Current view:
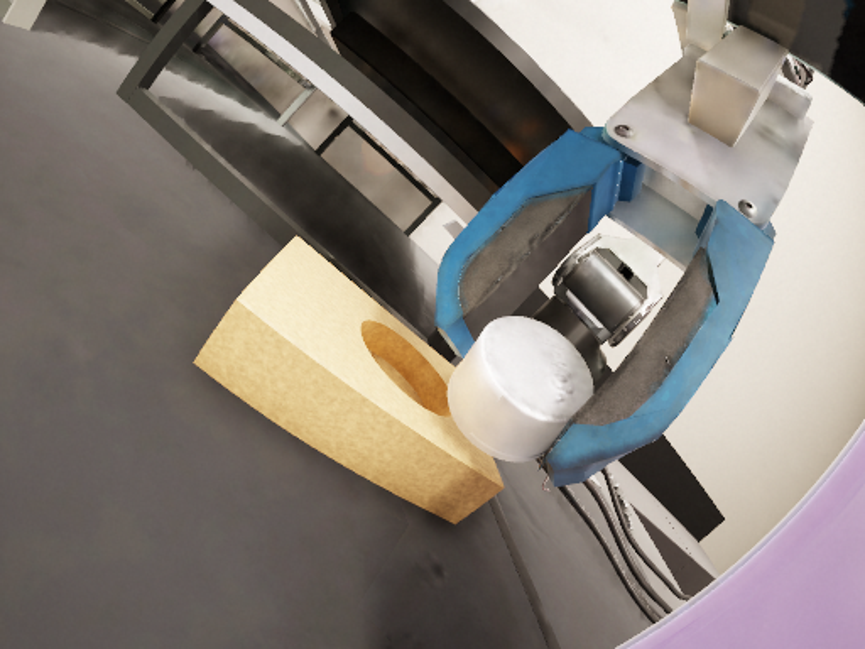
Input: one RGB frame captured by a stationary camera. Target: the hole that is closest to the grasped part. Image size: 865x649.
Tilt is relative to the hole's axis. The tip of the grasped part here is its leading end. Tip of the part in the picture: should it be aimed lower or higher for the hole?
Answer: higher

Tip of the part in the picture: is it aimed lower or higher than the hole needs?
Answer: lower

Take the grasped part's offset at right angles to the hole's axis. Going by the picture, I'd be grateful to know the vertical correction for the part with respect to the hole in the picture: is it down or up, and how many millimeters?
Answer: Up, 31.2 mm

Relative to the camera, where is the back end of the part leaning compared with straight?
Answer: Toward the camera

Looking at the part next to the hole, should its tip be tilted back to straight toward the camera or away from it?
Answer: Its tip should be tilted back toward the camera.

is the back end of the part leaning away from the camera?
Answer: no
